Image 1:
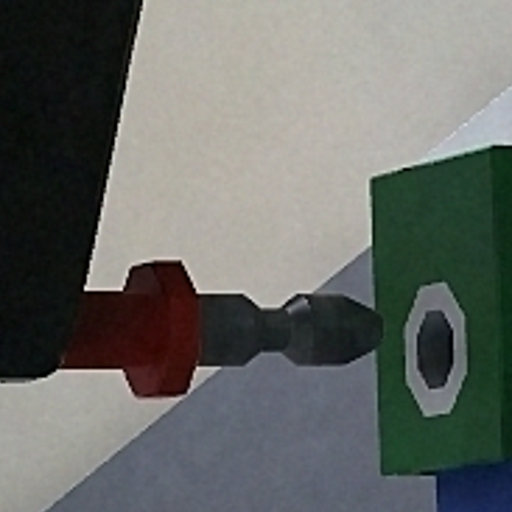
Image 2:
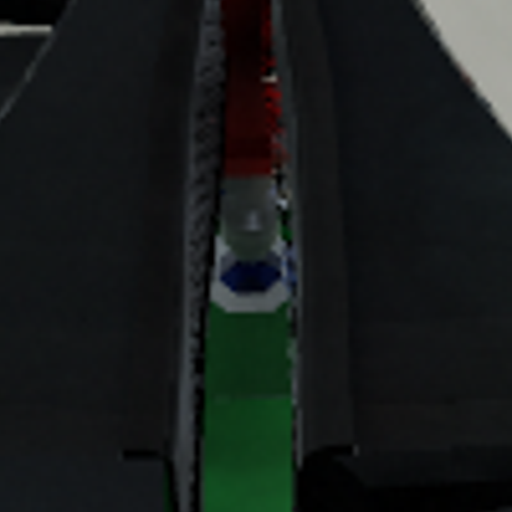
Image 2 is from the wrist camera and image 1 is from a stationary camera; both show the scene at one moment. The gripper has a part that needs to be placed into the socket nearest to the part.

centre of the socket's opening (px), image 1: [436, 349]
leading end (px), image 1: [378, 330]
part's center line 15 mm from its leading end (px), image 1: [214, 330]
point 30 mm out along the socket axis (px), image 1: [107, 346]
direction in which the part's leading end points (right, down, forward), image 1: [0.91, 0.02, 0.41]
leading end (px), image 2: [251, 251]
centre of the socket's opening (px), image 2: [250, 269]
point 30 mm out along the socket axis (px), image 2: [238, 76]
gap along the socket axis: 5 mm
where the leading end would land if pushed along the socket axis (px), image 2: [252, 281]
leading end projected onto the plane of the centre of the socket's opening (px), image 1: [434, 330]
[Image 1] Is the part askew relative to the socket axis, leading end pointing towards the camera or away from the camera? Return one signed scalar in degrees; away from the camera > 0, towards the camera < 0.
-0.8
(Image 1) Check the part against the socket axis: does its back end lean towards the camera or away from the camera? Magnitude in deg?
0.8° away
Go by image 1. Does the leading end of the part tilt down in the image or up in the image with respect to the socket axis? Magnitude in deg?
0.5° up
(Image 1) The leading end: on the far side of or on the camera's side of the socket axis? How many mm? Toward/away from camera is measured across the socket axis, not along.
0 mm
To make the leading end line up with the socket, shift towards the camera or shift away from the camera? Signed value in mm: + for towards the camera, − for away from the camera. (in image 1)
0
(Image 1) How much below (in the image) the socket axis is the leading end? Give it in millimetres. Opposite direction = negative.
-2
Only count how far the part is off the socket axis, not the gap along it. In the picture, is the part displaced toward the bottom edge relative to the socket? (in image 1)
No
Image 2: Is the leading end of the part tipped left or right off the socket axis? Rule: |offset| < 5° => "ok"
ok
